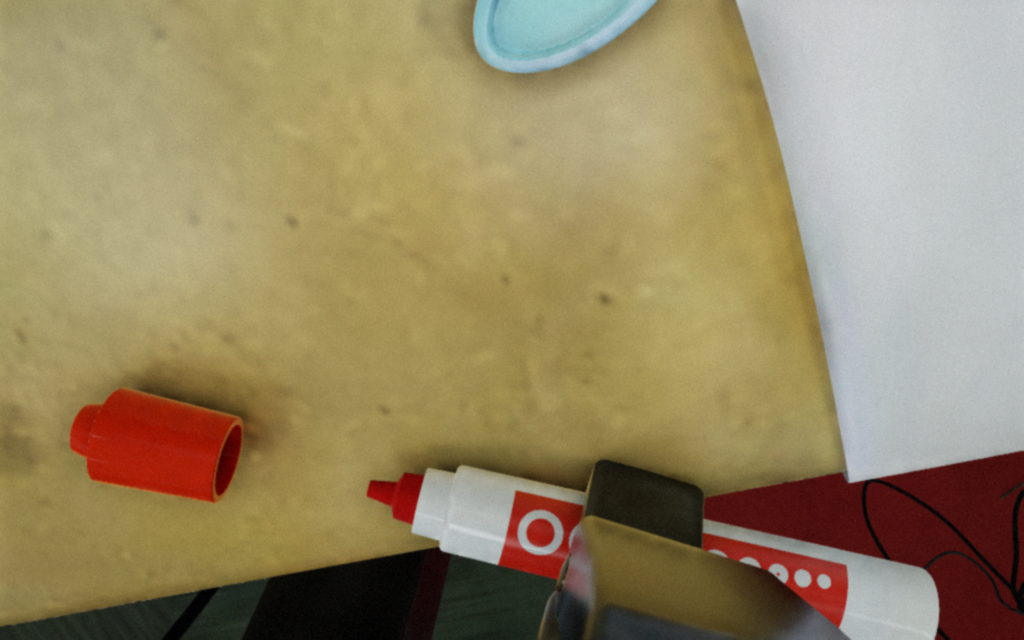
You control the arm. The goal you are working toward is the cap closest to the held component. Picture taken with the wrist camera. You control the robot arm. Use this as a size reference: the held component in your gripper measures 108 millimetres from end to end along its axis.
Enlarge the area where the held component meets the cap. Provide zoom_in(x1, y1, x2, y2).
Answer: zoom_in(170, 250, 560, 640)
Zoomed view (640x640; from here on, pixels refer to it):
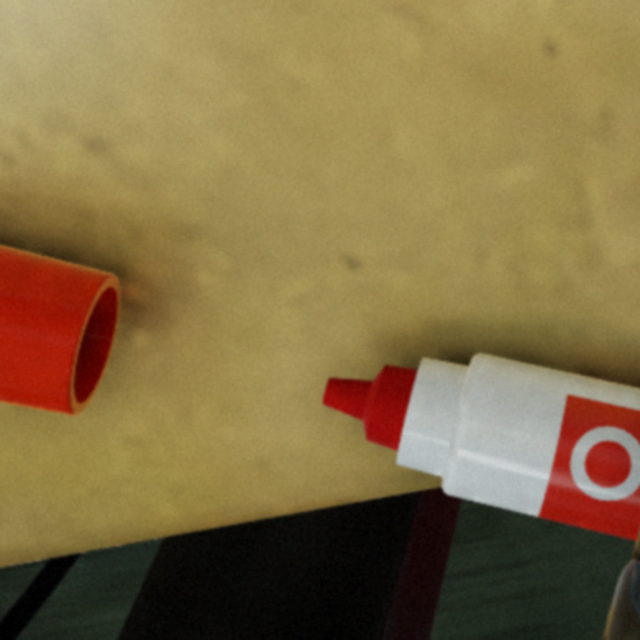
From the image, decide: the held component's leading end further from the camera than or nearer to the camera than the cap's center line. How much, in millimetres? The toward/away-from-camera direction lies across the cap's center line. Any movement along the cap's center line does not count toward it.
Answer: 2.1 mm further
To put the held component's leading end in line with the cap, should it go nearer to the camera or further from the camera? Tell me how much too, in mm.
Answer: 2.1 mm nearer
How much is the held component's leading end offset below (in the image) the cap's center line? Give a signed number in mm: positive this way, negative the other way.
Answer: -0.4
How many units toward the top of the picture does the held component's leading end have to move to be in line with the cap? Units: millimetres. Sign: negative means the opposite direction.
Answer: -0.4
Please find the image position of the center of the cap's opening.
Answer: (96, 344)
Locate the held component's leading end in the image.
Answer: (326, 391)
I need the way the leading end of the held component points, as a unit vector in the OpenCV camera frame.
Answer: [-0.97, -0.23, -0.01]
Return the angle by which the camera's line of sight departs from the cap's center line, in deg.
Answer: 76
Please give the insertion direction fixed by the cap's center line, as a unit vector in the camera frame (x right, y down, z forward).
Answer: [-0.98, -0.21, -0.01]
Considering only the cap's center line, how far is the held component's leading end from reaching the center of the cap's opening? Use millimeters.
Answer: 26.7 mm
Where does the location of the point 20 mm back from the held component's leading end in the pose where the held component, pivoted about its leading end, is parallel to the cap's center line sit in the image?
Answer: (493, 427)
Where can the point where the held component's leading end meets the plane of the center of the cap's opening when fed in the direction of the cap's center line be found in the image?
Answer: (101, 342)
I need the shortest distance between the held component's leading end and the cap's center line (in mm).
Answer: 2.1
